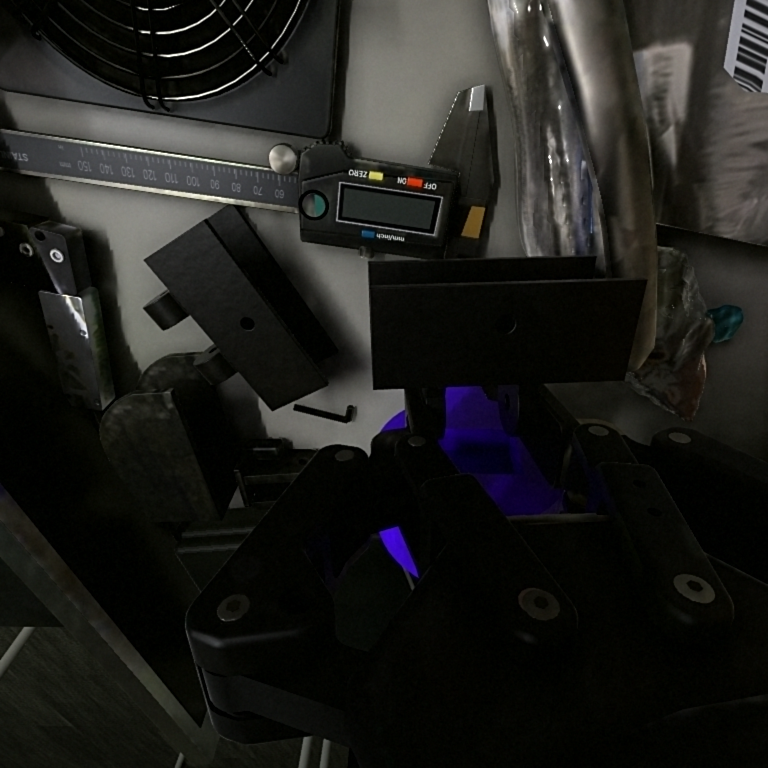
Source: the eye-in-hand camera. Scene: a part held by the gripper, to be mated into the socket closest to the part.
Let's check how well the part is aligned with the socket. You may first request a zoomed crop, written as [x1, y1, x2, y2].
[290, 300, 650, 660]
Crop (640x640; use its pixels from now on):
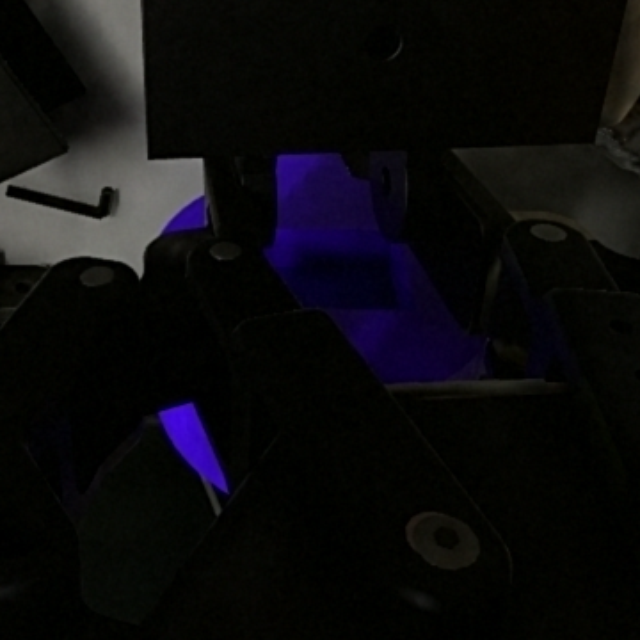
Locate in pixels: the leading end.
[323, 236]
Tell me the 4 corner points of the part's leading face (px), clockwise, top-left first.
[230, 224], [403, 217], [421, 249], [236, 256]
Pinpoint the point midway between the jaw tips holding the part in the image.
[322, 182]
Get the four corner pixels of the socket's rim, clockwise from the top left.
[230, 228], [395, 230], [416, 310], [231, 306]
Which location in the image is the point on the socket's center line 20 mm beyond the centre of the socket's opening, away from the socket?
[324, 192]
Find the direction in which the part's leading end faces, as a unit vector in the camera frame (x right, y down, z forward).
[0.02, 0.89, 0.45]
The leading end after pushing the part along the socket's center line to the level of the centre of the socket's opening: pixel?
[317, 293]
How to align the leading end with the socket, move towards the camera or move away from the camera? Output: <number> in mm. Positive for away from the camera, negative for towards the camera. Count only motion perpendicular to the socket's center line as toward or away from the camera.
8.4
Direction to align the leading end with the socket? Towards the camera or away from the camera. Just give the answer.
Away
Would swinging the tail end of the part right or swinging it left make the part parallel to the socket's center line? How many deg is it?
Right, 1°
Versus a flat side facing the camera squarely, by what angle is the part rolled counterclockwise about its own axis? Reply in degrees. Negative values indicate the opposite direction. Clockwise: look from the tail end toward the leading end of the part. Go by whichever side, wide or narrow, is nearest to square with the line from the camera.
14
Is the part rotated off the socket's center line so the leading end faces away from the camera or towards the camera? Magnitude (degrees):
Towards, 6°
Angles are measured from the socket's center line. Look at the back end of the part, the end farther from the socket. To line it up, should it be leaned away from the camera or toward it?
Toward it
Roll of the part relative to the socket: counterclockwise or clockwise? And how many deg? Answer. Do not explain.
Counterclockwise, 6°
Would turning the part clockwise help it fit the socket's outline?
Yes.
